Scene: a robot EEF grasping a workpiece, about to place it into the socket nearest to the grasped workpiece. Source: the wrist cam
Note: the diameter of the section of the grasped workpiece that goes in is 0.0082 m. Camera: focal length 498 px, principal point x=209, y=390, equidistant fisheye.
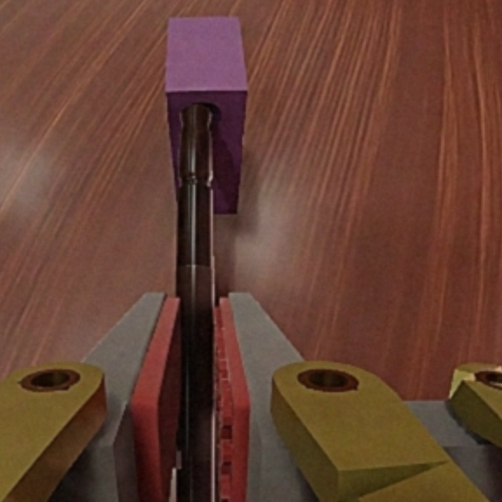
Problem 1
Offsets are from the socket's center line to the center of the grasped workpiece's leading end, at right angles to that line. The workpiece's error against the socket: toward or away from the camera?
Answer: Toward
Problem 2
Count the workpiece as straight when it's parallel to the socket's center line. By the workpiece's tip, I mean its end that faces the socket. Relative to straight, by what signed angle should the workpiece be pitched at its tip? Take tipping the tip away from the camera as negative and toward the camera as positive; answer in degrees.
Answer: -13°
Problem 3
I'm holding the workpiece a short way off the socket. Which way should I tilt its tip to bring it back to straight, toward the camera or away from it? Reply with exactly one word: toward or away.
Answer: away
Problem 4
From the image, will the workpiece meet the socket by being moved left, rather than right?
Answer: No
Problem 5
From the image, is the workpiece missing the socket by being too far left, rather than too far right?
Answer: Yes
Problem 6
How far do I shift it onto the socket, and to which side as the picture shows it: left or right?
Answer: 2 mm to the right
